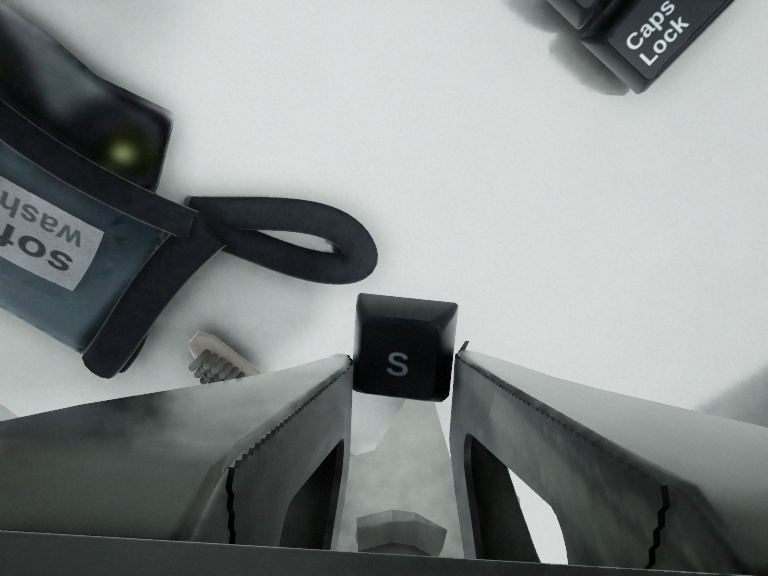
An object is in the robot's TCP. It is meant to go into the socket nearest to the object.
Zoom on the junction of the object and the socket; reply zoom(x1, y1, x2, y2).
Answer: zoom(200, 206, 570, 576)
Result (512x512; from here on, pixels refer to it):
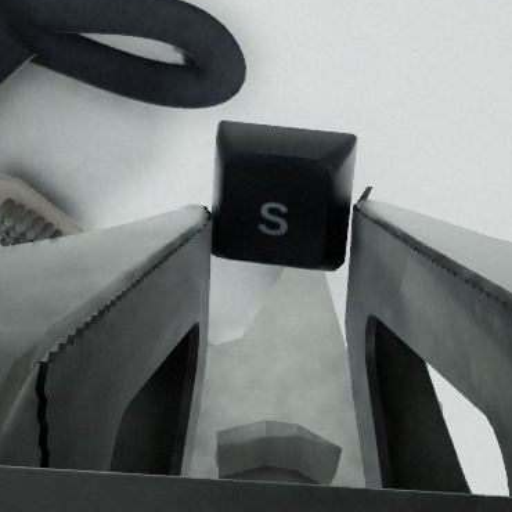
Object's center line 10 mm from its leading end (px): [279, 193]
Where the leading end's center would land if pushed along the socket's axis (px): [272, 445]

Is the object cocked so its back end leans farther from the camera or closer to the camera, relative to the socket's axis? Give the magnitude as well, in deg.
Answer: 15° farther

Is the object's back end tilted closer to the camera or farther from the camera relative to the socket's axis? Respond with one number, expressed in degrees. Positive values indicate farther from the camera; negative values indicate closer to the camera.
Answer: 15

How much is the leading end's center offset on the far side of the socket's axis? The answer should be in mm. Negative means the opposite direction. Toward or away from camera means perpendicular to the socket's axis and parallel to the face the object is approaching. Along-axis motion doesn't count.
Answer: 2.0

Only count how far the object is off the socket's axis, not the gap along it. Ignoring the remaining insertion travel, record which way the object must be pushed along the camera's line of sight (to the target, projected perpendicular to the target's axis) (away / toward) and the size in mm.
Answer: Toward, 2.0 mm
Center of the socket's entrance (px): [275, 457]
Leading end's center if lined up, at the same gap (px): [278, 276]
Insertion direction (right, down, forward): [0.01, 0.88, 0.47]
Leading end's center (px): [273, 266]

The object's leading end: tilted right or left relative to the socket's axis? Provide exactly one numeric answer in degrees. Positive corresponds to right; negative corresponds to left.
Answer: -4

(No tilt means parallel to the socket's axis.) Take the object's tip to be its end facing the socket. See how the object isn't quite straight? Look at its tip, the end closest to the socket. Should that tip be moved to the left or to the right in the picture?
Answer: Right
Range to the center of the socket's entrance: 12.3 cm

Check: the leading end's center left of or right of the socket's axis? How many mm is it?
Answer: 0.6 mm left
